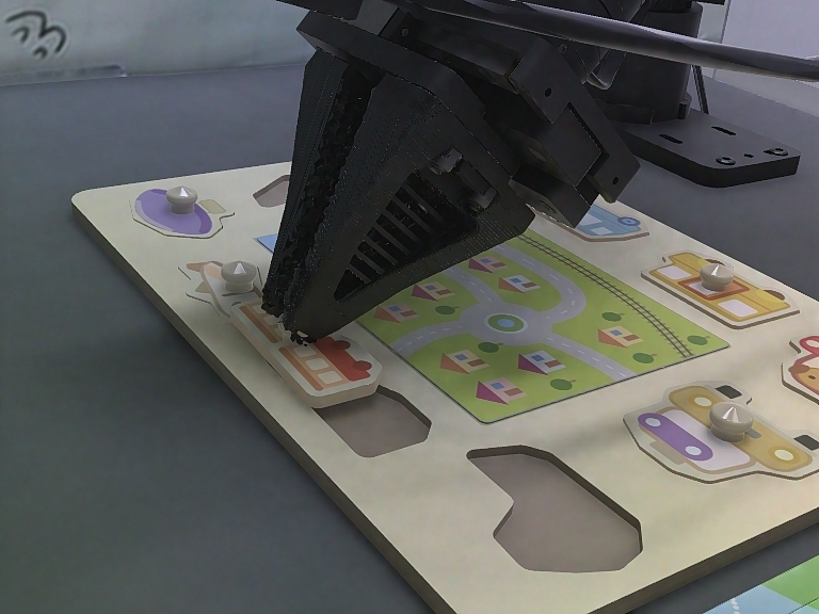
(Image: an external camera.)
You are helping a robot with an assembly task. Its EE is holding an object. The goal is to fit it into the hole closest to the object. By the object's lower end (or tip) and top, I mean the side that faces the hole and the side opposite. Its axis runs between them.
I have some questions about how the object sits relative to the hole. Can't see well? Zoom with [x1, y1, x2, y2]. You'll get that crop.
[140, 210, 540, 610]
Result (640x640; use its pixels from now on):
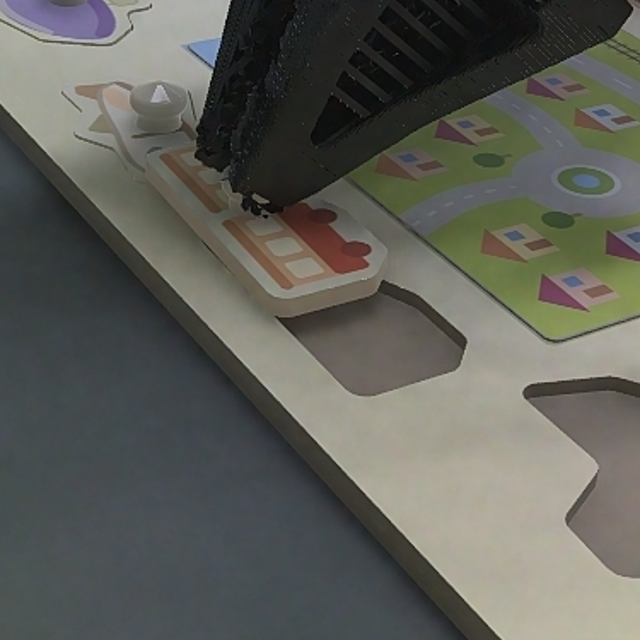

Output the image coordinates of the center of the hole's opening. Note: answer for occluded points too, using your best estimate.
[333, 292]

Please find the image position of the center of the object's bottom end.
[265, 224]

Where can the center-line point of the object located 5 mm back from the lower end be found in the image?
[265, 201]

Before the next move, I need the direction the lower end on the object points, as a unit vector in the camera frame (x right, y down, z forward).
[-0.07, 0.88, 0.46]

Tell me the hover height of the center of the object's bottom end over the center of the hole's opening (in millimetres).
2

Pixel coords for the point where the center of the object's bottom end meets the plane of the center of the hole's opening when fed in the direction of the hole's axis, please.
[264, 232]

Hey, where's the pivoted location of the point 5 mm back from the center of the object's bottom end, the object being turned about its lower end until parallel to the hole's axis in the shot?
[266, 201]

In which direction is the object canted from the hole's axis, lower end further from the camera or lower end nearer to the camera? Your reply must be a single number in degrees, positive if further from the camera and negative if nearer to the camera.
+1

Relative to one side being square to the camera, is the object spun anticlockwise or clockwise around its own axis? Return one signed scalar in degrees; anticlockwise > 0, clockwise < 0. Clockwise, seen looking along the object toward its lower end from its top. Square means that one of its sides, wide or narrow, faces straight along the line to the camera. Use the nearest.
+27

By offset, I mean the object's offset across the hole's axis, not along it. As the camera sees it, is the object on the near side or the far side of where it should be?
the far side

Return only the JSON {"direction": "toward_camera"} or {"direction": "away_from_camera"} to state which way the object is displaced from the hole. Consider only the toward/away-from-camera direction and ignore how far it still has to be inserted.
{"direction": "away_from_camera"}

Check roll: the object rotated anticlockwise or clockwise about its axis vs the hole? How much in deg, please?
1° clockwise
